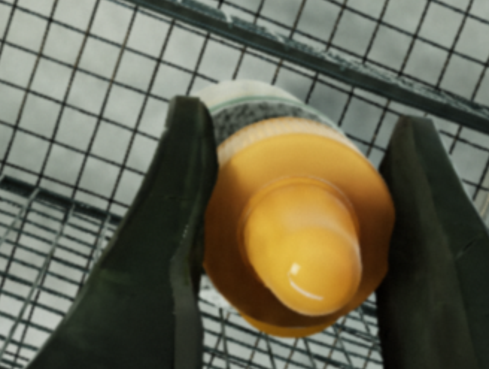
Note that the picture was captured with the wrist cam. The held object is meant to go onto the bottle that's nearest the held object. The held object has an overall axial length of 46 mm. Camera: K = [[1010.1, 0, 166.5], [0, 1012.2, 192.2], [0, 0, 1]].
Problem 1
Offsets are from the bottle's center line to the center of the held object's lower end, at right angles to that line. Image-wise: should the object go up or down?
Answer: Down

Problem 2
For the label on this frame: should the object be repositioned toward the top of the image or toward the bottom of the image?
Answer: Bottom

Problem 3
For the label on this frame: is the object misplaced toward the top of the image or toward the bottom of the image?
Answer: Top

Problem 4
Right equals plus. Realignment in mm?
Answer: 3.9 mm

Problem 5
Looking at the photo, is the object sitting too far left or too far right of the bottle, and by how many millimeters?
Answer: Too far left, 3.9 mm

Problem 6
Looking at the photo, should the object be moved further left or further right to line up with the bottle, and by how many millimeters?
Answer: Further right, 3.9 mm
